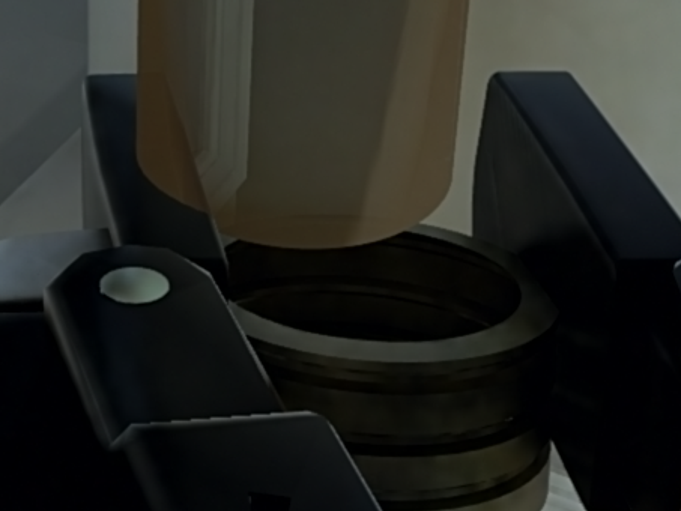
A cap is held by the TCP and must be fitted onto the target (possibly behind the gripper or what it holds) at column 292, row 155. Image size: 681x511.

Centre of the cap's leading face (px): [362, 278]
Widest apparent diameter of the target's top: 318 px
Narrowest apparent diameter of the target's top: 172 px
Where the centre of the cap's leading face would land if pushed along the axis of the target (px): [371, 166]
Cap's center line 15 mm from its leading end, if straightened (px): [352, 422]
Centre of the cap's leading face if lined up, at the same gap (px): [286, 267]
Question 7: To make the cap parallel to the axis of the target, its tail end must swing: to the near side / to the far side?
Far side
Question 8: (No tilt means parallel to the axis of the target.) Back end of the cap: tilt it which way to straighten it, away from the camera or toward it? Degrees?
Away from the camera, 15°
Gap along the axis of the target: 10.9 mm
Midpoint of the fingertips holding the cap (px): [319, 172]
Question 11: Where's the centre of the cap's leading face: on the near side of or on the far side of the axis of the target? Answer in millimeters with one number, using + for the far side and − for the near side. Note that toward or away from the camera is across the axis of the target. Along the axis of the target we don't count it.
-0.5
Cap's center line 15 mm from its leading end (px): [354, 448]
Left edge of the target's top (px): [135, 141]
